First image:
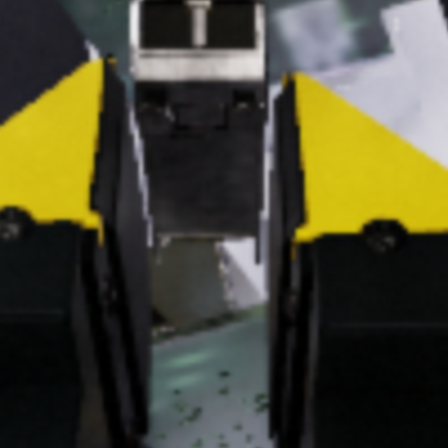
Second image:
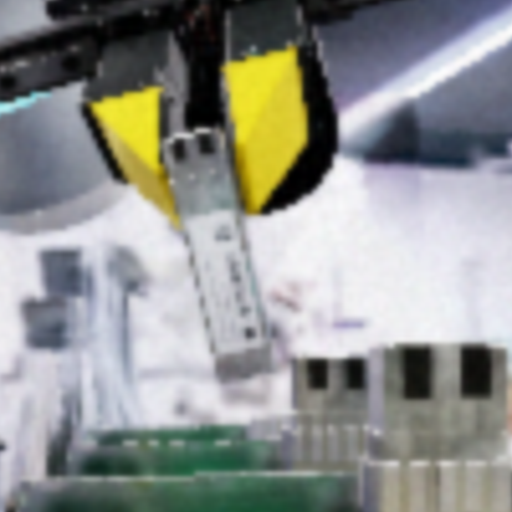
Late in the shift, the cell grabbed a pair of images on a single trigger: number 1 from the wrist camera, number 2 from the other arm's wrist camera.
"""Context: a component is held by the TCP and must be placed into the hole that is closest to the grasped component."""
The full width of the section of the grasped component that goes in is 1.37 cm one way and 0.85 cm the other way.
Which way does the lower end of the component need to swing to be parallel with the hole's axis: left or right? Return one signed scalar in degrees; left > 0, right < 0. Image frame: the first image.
-10.8
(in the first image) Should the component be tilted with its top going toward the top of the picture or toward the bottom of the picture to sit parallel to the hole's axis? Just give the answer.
Down
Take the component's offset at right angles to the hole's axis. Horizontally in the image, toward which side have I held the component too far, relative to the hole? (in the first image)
The right.
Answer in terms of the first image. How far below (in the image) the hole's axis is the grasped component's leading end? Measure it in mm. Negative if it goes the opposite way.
-3
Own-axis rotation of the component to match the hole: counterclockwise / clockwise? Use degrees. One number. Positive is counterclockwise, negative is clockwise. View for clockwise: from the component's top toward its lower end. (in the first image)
12.2
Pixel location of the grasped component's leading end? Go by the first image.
(207, 234)
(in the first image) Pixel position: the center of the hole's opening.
(167, 282)
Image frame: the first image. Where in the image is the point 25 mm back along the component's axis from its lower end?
(204, 154)
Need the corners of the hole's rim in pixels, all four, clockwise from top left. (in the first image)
(109, 259), (211, 231), (228, 305), (123, 334)
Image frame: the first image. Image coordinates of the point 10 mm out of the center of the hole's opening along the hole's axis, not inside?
(150, 262)
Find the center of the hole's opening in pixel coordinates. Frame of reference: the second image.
(283, 415)
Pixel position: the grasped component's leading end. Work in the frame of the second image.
(249, 377)
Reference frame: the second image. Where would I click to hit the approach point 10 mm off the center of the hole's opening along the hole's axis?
(282, 372)
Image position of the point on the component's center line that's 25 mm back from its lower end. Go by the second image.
(224, 270)
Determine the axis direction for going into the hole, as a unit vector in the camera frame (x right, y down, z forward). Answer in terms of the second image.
[0.03, 0.99, 0.10]
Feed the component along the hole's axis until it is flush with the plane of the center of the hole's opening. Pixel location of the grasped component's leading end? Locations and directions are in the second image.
(250, 416)
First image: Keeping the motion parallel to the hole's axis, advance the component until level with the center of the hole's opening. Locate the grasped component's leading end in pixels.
(222, 253)
